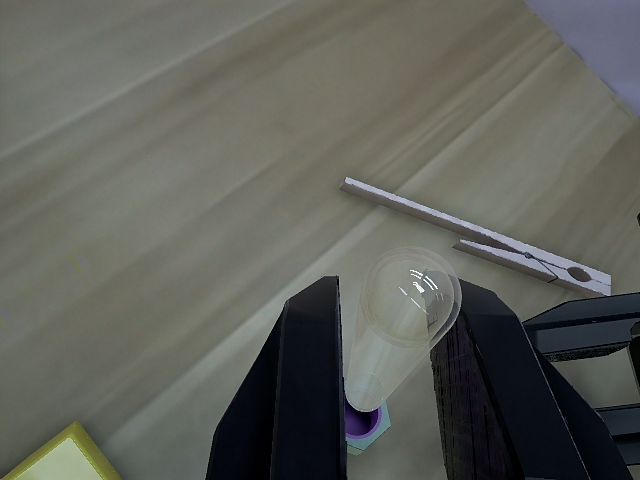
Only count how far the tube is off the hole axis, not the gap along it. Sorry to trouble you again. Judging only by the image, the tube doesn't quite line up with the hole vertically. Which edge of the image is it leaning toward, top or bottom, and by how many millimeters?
Top, 7 mm
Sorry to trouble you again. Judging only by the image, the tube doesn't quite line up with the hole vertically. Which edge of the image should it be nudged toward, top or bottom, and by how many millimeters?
Bottom, 7 mm
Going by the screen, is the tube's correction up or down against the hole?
The correction is down on the screen.
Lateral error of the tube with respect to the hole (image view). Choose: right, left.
Right
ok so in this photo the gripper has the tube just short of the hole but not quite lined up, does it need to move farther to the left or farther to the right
farther to the left
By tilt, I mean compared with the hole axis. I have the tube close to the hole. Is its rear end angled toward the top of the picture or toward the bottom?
Bottom
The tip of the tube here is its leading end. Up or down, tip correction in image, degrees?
Down 2°
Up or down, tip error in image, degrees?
Up 2°
